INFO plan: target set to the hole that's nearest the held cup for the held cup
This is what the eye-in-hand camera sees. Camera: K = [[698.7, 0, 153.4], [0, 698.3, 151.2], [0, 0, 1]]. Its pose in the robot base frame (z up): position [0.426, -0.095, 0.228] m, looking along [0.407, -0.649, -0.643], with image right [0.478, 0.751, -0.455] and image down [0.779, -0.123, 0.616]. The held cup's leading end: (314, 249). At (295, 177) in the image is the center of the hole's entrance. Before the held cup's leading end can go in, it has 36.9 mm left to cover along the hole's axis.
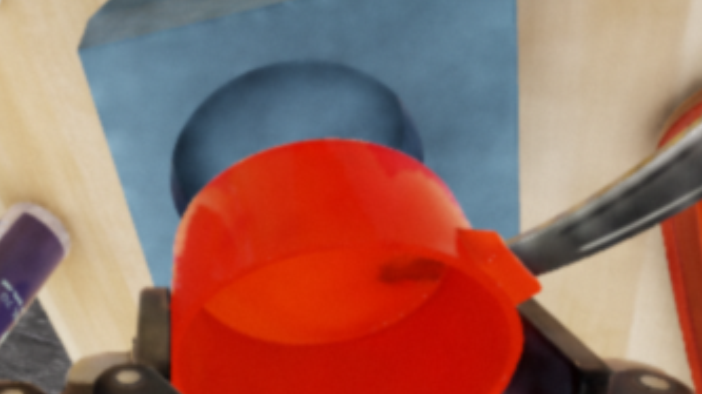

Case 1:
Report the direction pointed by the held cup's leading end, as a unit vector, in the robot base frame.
[-0.11, -0.42, -0.90]
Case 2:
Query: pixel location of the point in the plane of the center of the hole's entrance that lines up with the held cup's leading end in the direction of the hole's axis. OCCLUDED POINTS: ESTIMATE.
(293, 175)
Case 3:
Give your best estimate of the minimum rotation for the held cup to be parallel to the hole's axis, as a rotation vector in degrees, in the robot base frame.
[-4, -6, 3]
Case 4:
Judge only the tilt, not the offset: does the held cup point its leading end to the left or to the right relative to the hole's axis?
Right
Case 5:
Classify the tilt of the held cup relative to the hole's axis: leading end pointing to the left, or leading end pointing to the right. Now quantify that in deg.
Right, 3°
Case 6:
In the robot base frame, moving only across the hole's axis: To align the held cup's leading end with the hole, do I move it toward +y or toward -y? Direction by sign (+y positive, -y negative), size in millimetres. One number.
0
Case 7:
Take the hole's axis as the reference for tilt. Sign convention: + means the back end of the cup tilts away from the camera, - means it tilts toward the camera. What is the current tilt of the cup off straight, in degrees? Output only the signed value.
+7
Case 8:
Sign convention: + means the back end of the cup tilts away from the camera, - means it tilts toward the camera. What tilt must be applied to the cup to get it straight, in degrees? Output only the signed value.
-7
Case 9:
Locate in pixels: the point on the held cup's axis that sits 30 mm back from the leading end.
(334, 346)
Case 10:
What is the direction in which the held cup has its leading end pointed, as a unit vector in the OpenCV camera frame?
[0.04, -0.59, 0.81]
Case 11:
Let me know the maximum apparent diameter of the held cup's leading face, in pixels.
287 px
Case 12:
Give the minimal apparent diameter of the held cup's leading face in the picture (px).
202 px
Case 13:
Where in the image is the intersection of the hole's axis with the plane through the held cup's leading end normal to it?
(316, 252)
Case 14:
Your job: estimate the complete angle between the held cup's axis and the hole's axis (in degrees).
8°
